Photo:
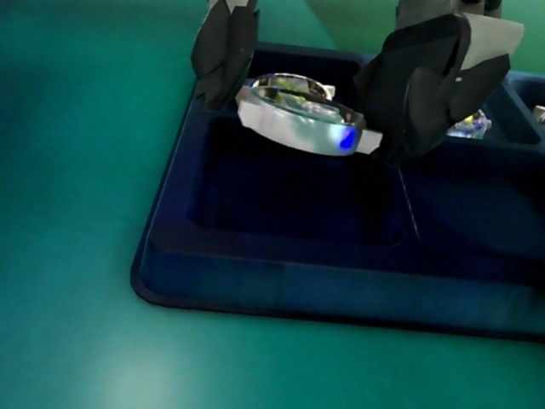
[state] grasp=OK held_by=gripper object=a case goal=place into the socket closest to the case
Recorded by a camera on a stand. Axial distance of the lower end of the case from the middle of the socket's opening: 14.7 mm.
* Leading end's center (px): (299, 135)
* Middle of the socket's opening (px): (295, 172)
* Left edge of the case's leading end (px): (242, 119)
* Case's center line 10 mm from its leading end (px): (309, 103)
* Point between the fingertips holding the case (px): (298, 142)
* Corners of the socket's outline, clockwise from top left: (212, 115), (376, 133), (405, 247), (184, 225)
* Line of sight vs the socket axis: 56°
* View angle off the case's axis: 76°
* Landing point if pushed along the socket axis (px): (293, 174)
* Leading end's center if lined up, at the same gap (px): (301, 133)
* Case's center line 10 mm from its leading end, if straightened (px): (304, 105)

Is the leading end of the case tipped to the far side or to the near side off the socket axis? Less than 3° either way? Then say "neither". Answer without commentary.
Near side

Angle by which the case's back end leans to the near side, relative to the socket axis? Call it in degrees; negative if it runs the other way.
-15

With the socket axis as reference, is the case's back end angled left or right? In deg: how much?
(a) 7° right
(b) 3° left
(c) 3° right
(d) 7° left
a

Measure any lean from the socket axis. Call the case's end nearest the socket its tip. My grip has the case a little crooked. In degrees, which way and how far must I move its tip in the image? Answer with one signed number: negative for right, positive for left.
-7°

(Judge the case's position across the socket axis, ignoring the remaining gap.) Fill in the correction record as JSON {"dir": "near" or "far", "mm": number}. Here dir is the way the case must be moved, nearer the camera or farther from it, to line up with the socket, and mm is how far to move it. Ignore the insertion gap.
{"dir": "far", "mm": 1.4}

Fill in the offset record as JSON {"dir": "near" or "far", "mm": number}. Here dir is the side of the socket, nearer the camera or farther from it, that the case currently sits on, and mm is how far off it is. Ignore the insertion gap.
{"dir": "near", "mm": 1.4}
